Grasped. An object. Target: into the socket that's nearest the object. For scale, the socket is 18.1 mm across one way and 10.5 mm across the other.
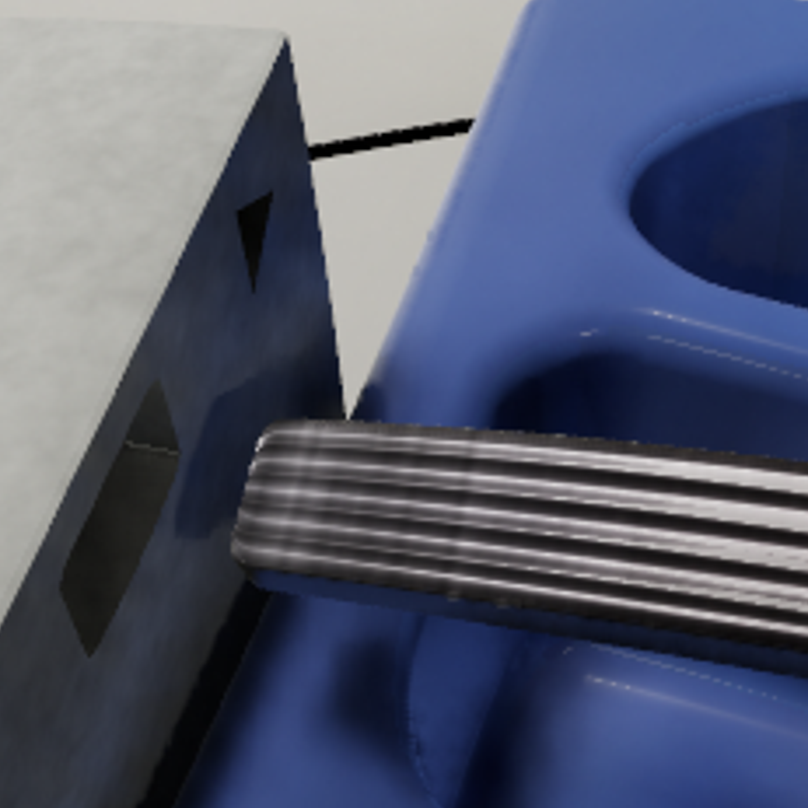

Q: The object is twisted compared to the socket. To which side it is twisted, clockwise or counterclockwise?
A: Counterclockwise
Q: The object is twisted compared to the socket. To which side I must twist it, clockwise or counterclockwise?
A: Clockwise
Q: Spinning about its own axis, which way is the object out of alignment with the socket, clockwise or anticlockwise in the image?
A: It's out anticlockwise.
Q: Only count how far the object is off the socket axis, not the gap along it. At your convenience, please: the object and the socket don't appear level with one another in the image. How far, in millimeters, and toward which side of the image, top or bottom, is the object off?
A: Toward the top, 3 mm
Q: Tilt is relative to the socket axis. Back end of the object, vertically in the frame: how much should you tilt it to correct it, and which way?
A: 6°, down
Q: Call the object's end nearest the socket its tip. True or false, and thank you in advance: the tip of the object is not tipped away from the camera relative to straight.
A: False
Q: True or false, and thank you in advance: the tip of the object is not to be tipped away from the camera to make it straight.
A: True
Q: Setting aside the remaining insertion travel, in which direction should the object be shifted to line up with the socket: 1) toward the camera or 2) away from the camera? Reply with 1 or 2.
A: 1
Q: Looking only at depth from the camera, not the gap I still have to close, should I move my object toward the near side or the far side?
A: Toward the near side.
